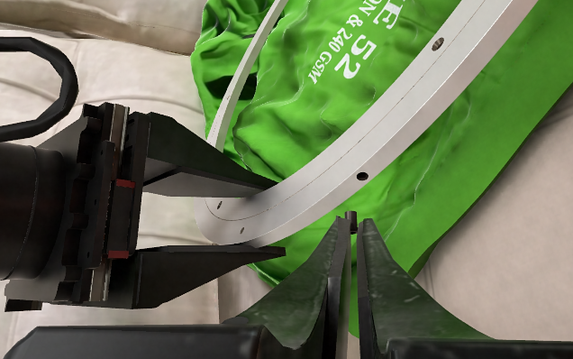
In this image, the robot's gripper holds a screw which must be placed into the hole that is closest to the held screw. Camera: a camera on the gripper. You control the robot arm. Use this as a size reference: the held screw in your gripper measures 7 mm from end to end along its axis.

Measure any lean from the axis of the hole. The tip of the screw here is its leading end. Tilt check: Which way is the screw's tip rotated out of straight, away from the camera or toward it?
The tip is rotated 22° toward the camera.
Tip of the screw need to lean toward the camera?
No
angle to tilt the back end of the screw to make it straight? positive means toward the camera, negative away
+22°
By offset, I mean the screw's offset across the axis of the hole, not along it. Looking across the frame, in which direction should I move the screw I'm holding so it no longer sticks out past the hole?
To the right.
